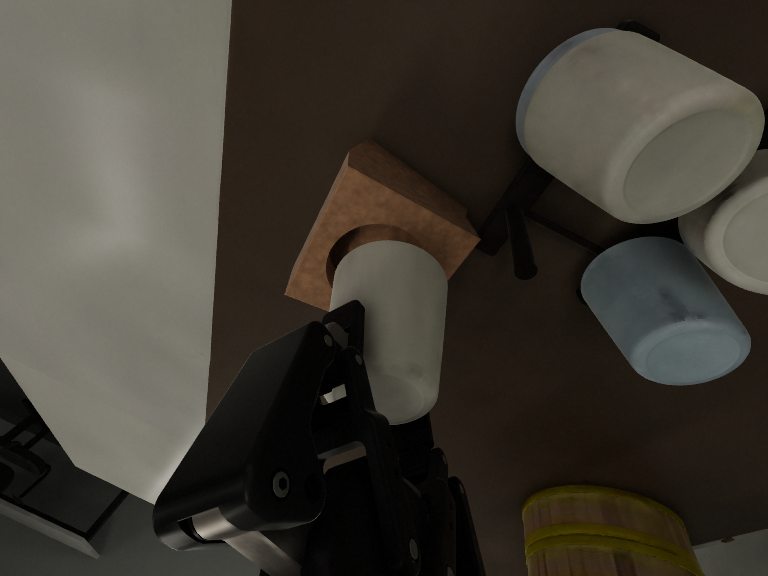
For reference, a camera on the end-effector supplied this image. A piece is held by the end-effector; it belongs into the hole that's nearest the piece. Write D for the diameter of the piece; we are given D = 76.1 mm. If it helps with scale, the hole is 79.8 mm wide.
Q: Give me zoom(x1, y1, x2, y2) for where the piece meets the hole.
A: zoom(160, 160, 510, 510)
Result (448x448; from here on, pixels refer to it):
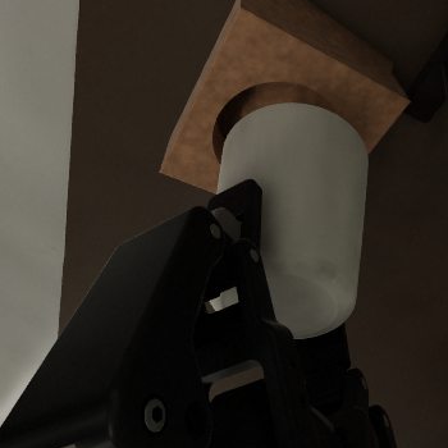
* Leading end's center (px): [294, 164]
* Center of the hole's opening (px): [277, 141]
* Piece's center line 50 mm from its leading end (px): [286, 239]
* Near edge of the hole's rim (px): [270, 81]
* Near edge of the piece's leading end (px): [287, 102]
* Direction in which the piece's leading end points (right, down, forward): [0.09, -0.65, 0.76]
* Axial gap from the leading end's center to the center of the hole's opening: 39.8 mm
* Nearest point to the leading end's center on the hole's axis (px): [281, 180]
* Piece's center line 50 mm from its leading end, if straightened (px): [303, 231]
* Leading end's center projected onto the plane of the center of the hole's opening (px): [289, 126]
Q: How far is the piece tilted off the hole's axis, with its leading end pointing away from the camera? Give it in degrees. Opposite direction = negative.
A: -5
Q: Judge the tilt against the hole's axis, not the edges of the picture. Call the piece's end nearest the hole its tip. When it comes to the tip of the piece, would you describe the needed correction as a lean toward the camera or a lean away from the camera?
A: Away
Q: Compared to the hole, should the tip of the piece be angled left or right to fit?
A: Left.
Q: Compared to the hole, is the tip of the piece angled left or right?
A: Right.
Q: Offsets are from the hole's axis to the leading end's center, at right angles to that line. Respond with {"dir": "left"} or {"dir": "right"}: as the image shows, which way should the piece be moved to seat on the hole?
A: {"dir": "left"}
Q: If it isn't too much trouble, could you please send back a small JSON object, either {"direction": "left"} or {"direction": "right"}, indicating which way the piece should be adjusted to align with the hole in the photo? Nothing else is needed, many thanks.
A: {"direction": "left"}
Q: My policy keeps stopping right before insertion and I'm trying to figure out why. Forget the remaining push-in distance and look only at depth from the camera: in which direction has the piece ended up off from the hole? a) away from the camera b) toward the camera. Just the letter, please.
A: b
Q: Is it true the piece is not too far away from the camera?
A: Yes
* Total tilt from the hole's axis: 10°
